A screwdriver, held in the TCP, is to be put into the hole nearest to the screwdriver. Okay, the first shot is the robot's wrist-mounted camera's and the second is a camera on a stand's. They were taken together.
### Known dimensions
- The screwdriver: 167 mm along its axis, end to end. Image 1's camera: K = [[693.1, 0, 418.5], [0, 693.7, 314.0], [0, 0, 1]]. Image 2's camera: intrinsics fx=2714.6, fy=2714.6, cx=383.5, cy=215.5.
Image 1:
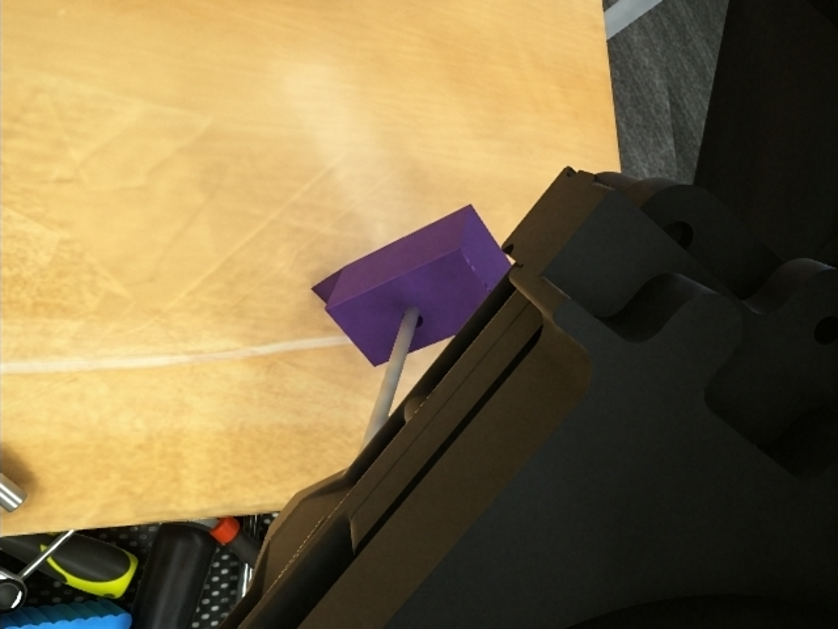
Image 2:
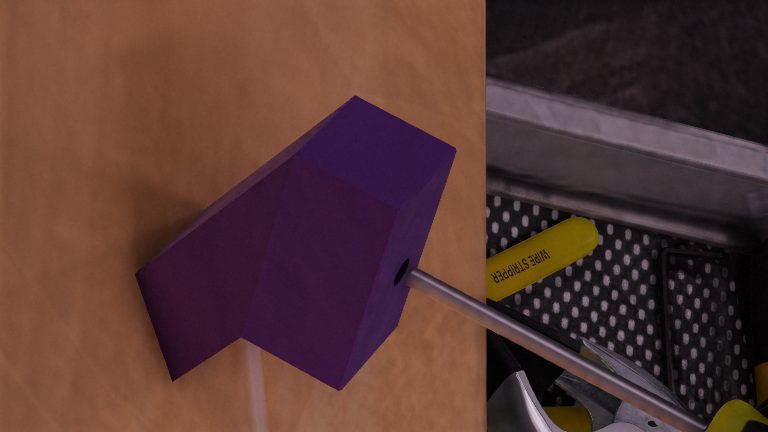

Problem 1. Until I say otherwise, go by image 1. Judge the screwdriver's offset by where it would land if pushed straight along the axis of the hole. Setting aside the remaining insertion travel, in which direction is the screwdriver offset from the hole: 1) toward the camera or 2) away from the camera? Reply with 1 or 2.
1
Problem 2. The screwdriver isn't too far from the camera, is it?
No, it isn't.
